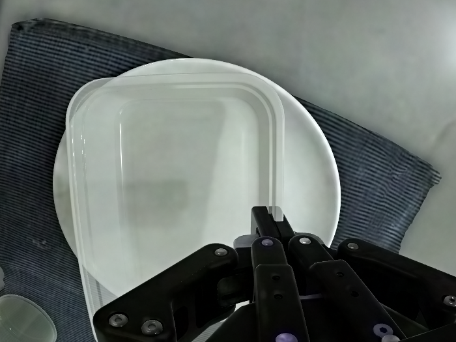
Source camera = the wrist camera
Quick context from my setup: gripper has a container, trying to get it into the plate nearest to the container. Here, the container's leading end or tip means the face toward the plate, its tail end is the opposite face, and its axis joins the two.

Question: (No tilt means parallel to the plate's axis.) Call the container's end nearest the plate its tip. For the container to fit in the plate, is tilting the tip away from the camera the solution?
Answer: No

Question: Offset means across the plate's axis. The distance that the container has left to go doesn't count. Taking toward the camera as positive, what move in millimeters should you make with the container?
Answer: -8.2 mm

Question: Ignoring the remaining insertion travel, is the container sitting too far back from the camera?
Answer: No.
